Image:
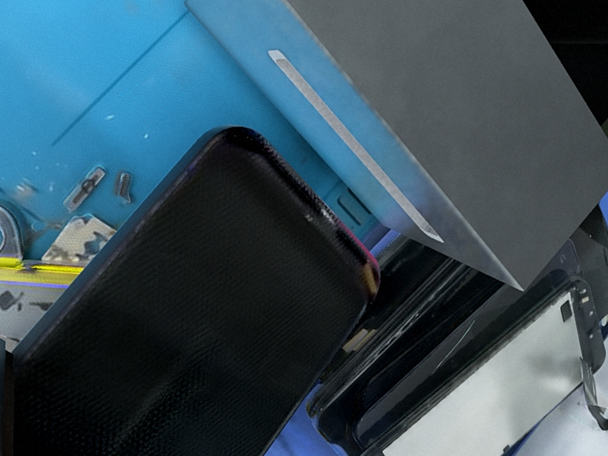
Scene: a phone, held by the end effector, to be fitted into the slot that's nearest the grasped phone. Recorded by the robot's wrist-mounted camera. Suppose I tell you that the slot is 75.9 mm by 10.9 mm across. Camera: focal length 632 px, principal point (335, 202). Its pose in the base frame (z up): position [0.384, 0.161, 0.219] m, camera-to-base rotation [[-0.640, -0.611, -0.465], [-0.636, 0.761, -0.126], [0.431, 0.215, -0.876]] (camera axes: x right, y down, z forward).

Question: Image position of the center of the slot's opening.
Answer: (361, 153)
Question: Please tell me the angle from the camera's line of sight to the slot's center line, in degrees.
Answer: 76
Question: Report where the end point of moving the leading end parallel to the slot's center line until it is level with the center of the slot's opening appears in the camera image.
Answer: (365, 147)
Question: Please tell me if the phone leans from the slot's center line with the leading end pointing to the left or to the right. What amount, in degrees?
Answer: 5° left
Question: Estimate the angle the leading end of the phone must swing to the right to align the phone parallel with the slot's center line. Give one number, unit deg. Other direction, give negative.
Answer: 5
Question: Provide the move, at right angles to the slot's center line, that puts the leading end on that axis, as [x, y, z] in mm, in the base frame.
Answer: [-4.3, 0.2, -8.3]
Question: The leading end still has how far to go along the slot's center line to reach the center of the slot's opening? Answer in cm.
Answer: 2.07 cm
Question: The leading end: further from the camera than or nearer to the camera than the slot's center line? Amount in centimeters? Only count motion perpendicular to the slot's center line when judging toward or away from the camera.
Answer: 0.93 cm nearer
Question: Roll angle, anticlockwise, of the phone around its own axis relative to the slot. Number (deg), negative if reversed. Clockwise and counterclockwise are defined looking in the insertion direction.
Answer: -8
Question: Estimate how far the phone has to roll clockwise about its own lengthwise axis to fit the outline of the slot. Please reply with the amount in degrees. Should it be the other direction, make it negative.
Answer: -8
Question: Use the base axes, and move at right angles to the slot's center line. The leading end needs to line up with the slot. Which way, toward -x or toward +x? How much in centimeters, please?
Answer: 0.43 cm -x
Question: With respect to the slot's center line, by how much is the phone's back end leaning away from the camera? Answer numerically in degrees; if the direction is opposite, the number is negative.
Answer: -8
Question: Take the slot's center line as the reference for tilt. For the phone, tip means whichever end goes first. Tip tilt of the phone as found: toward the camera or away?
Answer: As found, the tip is tilted 8° away from the camera.
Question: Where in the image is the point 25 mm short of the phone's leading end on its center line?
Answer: (263, 268)
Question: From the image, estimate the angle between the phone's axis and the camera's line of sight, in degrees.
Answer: 75
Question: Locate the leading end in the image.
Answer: (317, 199)
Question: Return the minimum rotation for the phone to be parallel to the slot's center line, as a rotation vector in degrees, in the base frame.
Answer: [-9, 0, -1]
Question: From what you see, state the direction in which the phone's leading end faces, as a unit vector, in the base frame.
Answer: [-0.04, -0.99, -0.15]
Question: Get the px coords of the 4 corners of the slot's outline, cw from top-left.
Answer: (273, 59), (286, 58), (439, 237), (421, 229)
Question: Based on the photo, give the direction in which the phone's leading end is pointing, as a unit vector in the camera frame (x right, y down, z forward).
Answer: [0.59, -0.76, 0.28]
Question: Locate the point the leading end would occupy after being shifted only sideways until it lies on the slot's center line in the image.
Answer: (315, 203)
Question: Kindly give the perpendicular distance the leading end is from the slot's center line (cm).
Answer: 0.93
